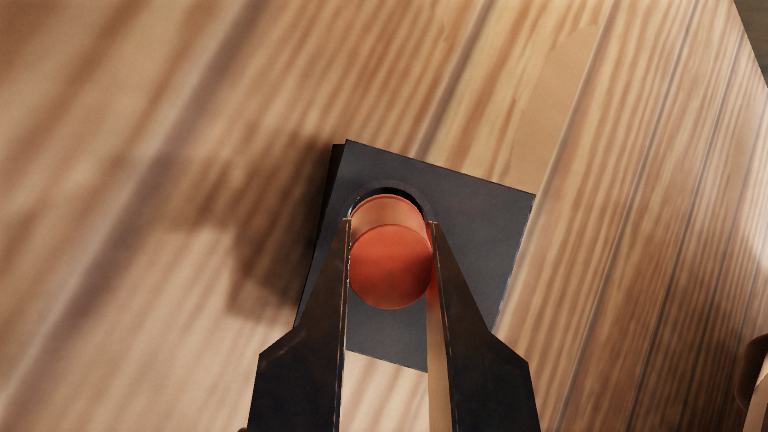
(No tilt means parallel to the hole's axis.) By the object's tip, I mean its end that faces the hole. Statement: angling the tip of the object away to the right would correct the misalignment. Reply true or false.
true
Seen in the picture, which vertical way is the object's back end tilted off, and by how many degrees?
Down, 10°
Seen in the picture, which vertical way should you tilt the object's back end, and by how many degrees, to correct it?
Up, 10°
